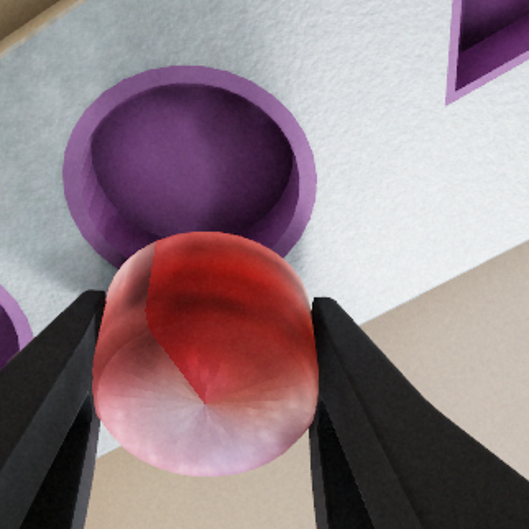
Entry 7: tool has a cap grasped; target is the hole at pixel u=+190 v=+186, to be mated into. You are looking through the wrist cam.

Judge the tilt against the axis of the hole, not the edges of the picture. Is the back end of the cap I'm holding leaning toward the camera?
No.
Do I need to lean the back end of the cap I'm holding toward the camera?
Yes.
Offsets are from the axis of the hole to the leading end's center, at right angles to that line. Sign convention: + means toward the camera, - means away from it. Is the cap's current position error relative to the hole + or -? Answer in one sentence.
The error is -.
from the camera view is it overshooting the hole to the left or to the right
to the right
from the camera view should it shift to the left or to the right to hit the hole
to the left
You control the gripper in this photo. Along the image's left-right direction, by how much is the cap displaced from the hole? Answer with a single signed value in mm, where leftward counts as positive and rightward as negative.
-3.6 mm
